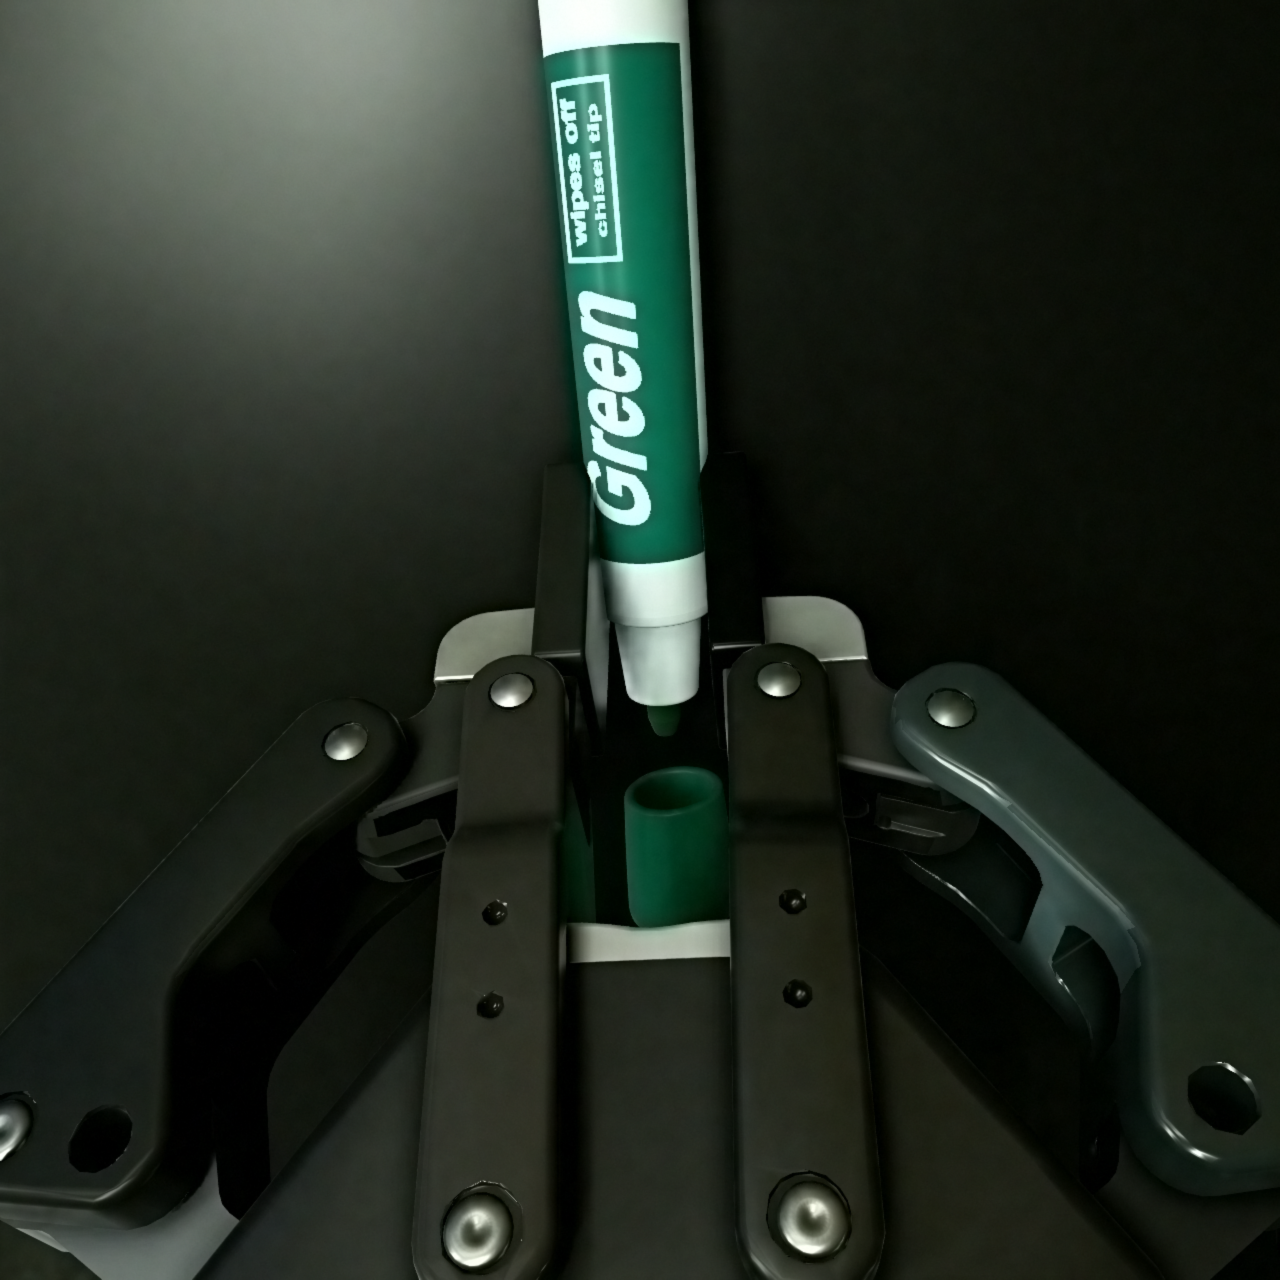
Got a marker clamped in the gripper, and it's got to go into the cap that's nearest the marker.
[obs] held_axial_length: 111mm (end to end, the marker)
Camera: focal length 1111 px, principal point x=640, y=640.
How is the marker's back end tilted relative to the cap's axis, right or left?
Right

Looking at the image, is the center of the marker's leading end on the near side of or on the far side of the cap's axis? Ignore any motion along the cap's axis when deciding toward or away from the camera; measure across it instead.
Near side

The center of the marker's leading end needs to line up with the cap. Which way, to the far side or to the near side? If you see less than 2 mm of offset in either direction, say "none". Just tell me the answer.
Far side

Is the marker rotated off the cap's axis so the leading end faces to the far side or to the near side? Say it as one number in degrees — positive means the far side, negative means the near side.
1

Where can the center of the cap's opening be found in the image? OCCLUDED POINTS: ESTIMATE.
x=672, y=789

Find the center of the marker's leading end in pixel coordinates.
x=665, y=732

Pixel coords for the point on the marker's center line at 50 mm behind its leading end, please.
x=642, y=412

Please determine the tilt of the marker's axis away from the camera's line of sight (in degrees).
63°

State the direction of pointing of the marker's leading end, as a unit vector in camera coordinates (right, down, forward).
[0.07, 0.93, 0.37]

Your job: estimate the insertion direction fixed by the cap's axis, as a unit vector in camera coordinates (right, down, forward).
[0.14, 0.92, 0.35]

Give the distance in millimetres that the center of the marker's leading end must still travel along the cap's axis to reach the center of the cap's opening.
11.7 mm

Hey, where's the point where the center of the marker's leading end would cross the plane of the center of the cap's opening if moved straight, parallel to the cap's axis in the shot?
x=675, y=798

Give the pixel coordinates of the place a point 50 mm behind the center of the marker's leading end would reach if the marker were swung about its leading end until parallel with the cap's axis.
x=617, y=414

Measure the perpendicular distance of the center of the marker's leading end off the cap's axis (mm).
3.2 mm
